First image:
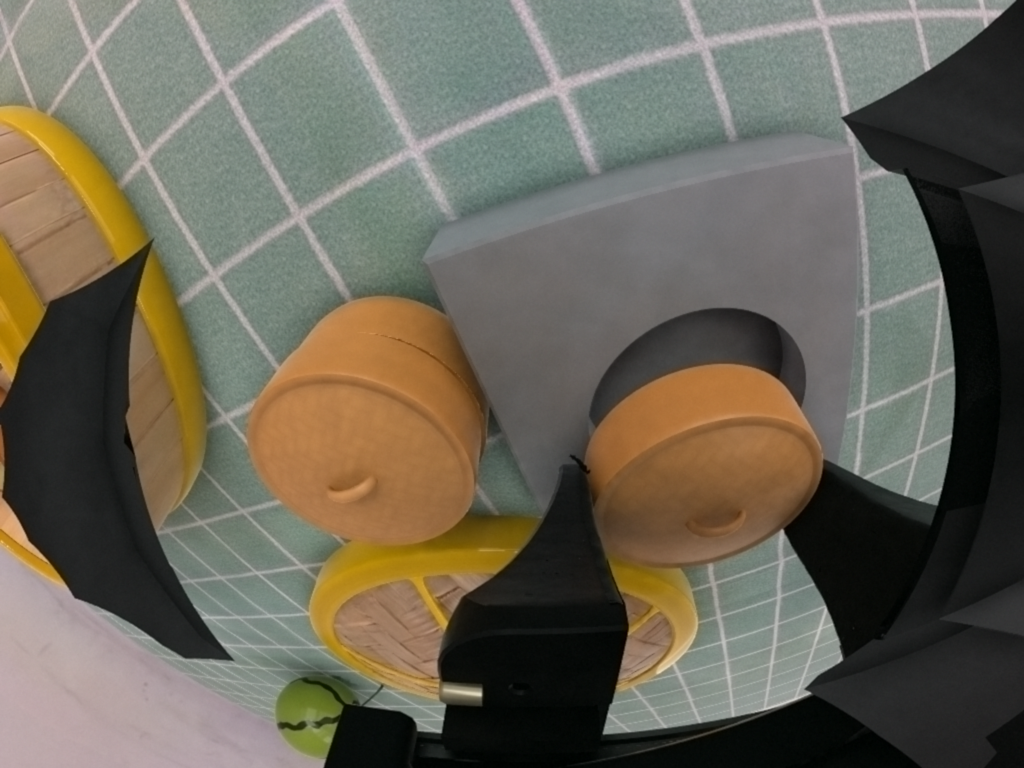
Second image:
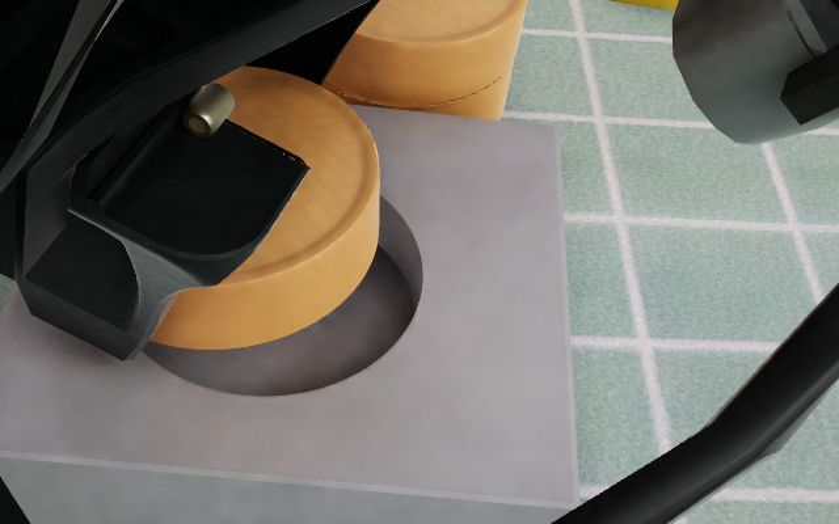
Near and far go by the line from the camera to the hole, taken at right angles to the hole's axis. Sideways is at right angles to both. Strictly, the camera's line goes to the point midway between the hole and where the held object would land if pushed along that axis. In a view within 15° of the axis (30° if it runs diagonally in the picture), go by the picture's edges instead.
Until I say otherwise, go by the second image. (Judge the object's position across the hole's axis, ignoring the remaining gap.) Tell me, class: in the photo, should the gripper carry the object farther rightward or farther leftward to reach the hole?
It should carry it farther rightward.
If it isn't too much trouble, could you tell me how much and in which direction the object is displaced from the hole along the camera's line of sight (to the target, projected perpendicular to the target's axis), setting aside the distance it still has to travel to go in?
6.2 mm away from the camera
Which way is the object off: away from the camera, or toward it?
away
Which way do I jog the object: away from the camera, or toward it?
toward
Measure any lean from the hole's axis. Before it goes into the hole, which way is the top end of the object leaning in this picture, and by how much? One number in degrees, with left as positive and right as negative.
3.3°
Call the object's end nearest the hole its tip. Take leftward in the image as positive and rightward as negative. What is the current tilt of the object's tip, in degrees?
-3.3°
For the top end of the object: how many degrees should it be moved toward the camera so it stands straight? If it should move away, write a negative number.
+1.8°
